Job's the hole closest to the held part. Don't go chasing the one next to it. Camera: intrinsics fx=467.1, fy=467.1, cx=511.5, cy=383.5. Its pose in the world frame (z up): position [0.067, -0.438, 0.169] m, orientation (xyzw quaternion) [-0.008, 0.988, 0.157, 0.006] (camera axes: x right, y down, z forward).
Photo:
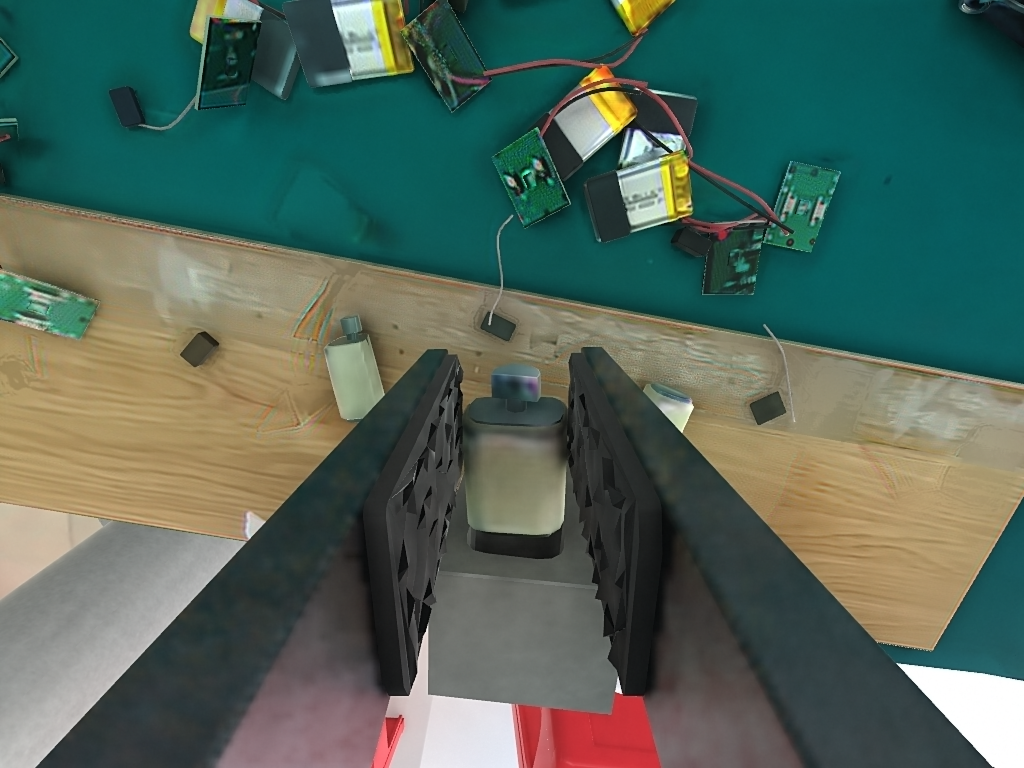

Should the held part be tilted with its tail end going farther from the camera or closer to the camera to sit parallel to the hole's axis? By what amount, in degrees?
6° farther
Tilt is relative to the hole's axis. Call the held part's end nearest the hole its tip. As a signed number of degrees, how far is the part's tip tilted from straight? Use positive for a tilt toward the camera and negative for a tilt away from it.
-6°
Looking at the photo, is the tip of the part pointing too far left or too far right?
It's pointing too far right.
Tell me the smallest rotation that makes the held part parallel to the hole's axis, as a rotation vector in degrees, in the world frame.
[6, 0, -4]
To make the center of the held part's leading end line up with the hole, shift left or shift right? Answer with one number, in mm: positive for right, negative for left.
0
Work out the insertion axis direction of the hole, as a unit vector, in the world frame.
[0.05, 1.00, 0.00]
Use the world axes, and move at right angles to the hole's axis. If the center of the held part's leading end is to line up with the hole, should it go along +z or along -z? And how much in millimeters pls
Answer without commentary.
2 mm -z
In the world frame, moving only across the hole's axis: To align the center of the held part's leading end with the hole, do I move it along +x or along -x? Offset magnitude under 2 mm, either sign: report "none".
none
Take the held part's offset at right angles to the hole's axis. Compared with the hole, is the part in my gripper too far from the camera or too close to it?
It's too close to the camera.
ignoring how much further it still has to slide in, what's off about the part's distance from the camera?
it's too close
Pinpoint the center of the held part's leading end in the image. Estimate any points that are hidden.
[516, 519]
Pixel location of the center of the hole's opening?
[516, 535]
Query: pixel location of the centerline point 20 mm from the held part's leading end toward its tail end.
[515, 437]
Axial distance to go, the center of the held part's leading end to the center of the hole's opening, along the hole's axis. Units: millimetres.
5 mm
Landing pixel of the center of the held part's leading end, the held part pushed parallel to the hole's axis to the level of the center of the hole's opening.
[514, 541]
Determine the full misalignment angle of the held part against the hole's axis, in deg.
7
